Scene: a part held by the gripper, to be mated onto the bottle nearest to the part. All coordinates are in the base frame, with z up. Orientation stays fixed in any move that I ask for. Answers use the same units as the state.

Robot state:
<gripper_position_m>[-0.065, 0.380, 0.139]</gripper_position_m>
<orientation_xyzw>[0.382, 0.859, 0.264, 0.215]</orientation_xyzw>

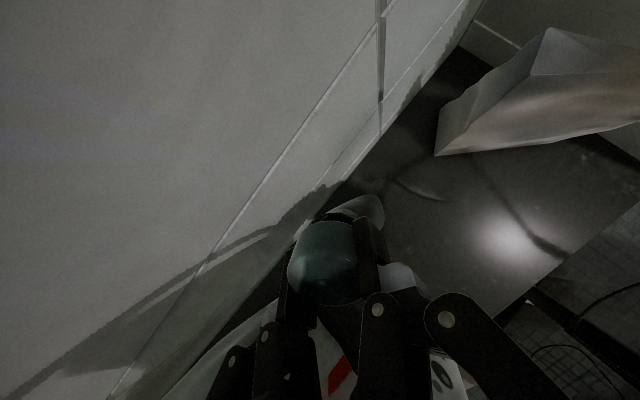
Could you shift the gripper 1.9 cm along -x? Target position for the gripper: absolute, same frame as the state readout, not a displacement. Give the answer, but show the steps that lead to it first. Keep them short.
Now at [-0.065, 0.380, 0.139]
Move by [-0.019, 0.000, 0.000]
x: -0.065 - 0.019 = -0.084
y: 0.380 + 0.000 = 0.380
z: 0.139 + 0.000 = 0.139
Final answer: [-0.084, 0.380, 0.139]
